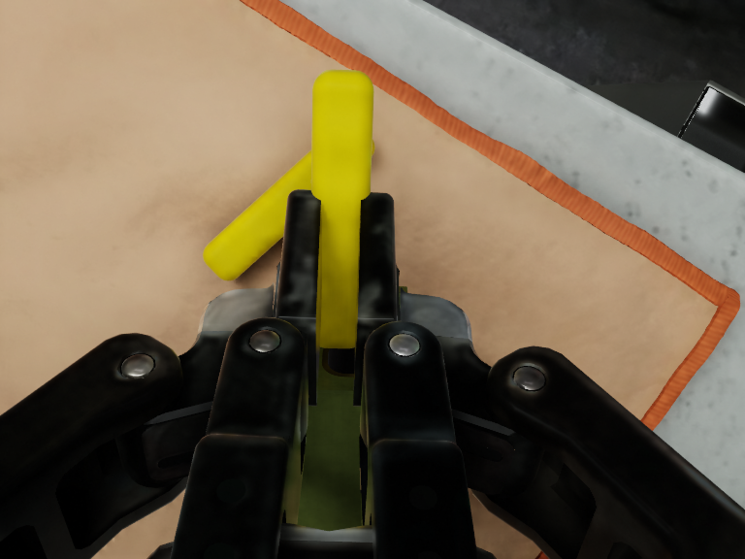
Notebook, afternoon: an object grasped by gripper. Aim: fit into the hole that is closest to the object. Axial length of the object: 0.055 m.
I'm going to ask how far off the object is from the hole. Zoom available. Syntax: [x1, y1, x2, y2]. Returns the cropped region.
[230, 160, 560, 490]
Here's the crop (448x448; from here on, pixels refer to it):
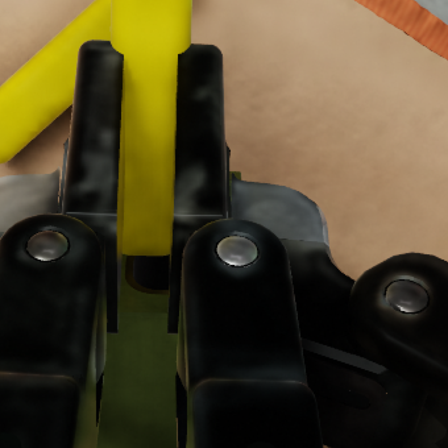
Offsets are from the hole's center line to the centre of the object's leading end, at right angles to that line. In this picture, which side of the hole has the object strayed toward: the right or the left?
It has strayed toward the left.
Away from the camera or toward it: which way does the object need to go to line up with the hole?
toward
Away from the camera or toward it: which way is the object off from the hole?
away
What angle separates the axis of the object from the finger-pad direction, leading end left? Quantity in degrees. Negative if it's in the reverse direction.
0
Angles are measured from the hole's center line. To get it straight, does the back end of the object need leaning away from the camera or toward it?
Toward the camera
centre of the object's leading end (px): (145, 250)
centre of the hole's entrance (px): (173, 268)
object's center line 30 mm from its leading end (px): (150, 57)
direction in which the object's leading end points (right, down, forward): [-0.04, 0.95, 0.32]
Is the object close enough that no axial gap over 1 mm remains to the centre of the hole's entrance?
yes
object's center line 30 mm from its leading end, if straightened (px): (149, 70)
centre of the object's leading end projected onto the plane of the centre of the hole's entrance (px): (145, 252)
